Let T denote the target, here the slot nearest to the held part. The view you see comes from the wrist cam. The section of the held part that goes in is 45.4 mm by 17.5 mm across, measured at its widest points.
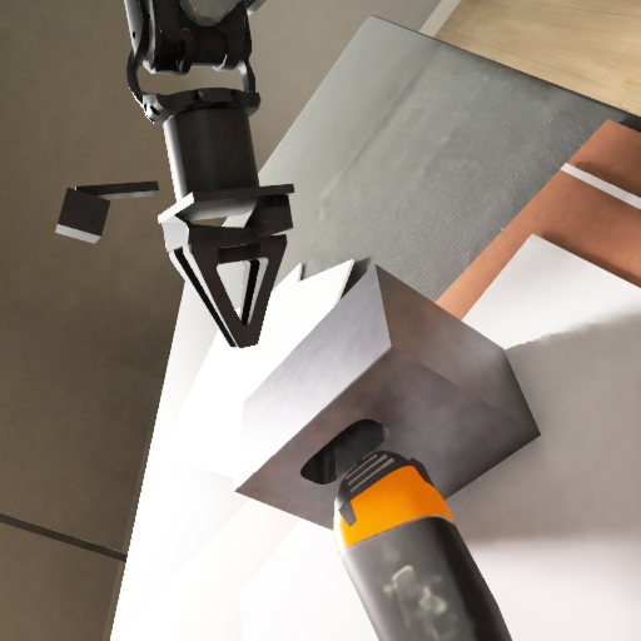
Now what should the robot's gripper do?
Swing the held part's back end 12 deg to the left, pivoting on its leading end. Turn it 9 deg anticlockwise, as seen from its back end. Shift the held part 9.4 mm to the left and 3.6 mm nearer to the camera. Then guide it straight in.
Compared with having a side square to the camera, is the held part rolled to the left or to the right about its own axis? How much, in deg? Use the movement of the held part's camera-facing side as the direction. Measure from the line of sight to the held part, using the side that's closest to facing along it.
left, 27 deg
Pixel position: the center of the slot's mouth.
x=342, y=453
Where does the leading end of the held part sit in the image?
x=366, y=468
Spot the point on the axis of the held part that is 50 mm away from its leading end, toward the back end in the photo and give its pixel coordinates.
x=411, y=580
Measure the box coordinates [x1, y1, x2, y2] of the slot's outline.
[300, 418, 389, 484]
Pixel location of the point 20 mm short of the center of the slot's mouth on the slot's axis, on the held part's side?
x=345, y=494
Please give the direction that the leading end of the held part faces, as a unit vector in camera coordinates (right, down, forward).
[-0.24, -0.56, 0.79]
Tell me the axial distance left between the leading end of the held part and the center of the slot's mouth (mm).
6.0 mm
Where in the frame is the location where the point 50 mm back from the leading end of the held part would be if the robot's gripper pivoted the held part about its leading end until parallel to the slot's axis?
x=380, y=588
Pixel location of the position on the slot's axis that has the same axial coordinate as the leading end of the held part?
x=343, y=464
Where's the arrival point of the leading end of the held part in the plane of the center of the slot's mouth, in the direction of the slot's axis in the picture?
x=365, y=456
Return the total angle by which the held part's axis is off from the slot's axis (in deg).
13 deg
